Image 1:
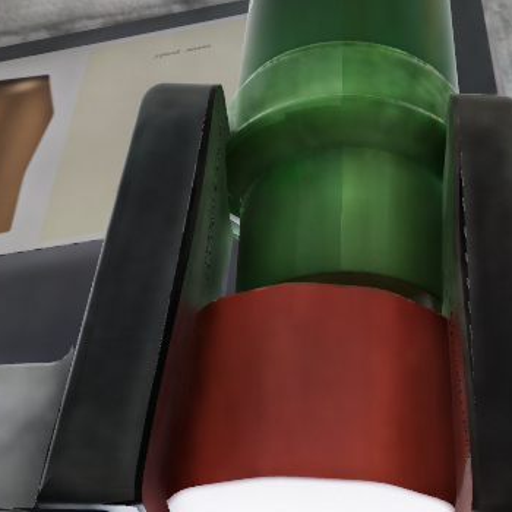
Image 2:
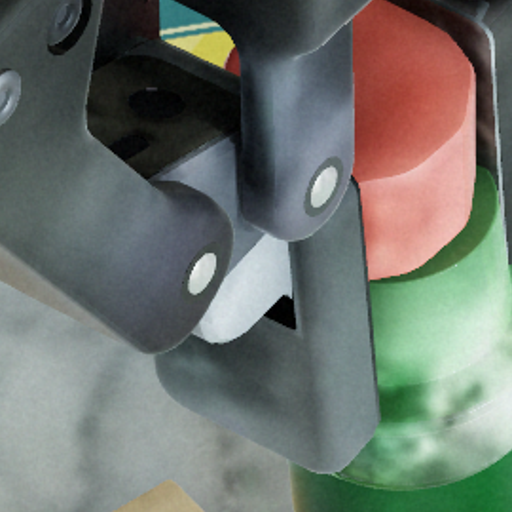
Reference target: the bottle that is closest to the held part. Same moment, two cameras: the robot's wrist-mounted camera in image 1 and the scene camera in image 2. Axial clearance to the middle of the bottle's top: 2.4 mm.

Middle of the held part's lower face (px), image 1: (322, 341)
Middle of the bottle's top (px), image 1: (344, 333)
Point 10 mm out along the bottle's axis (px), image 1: (342, 443)
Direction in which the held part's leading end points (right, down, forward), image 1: [0.01, -0.76, 0.65]
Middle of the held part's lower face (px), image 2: (348, 187)
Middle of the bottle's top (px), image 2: (388, 205)
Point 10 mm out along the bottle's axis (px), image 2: (381, 129)
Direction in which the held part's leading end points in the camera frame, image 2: [0.03, 0.62, 0.78]
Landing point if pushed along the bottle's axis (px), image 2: (350, 205)
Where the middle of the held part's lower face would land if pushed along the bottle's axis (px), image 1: (323, 316)
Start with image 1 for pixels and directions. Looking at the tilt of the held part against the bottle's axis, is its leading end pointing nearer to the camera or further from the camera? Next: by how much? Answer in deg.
6° nearer
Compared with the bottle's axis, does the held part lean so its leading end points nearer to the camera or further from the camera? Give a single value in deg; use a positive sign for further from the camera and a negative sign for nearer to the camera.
-6
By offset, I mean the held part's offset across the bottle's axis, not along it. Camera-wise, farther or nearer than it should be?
Nearer
